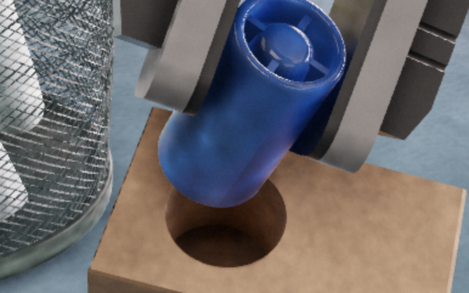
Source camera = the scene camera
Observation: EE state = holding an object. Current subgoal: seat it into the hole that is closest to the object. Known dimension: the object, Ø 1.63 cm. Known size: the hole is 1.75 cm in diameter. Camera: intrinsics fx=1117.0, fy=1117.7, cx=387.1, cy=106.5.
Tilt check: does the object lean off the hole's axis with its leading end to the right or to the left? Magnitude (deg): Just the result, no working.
left, 15°

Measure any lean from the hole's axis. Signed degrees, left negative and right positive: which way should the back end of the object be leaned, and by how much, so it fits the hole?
-15°

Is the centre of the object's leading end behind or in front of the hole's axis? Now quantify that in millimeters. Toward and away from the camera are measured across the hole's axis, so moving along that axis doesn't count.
behind, 6.2 mm

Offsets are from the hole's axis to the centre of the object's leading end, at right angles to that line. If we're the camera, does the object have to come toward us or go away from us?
toward us
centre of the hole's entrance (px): [226, 213]
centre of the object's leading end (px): [212, 158]
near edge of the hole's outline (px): [218, 267]
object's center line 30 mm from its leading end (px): [291, 40]
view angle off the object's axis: 36°
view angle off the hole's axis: 31°
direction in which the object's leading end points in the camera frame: [-0.44, 0.52, 0.73]
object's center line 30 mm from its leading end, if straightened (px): [231, 23]
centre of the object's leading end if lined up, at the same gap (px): [229, 197]
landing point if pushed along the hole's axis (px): [209, 174]
